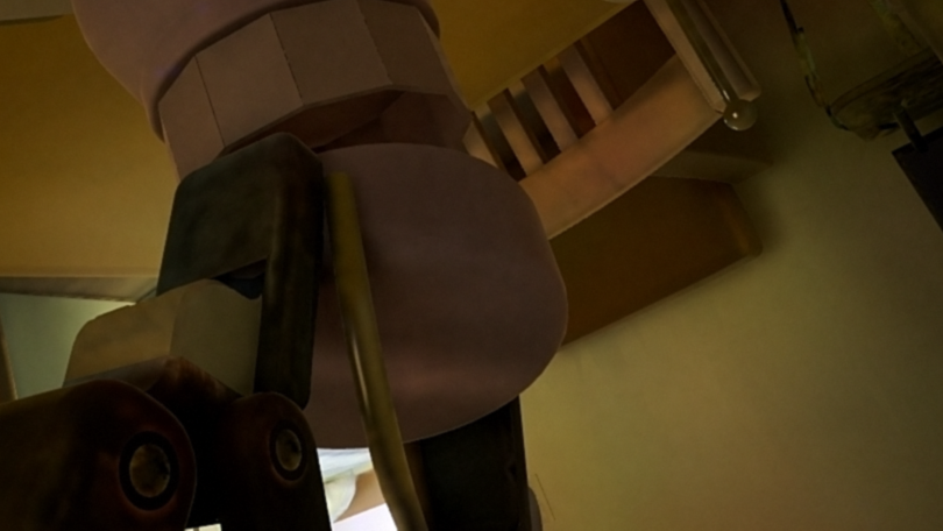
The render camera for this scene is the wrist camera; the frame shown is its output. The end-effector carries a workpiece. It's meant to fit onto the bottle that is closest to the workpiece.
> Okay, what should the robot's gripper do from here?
Tilt the workpiece's tail end 8.6° to the right and 21.1° away from the viewer, pivoting on its leading end. Then slide it straight on.
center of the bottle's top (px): [332, 171]
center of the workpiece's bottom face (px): [367, 267]
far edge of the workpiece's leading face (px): [390, 355]
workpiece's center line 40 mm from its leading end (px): [407, 500]
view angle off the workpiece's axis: 53.5°
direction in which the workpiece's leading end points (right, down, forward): [-0.14, -0.74, 0.66]
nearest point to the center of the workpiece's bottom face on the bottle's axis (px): [367, 266]
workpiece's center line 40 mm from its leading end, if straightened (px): [456, 506]
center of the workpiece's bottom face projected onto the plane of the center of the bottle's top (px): [331, 171]
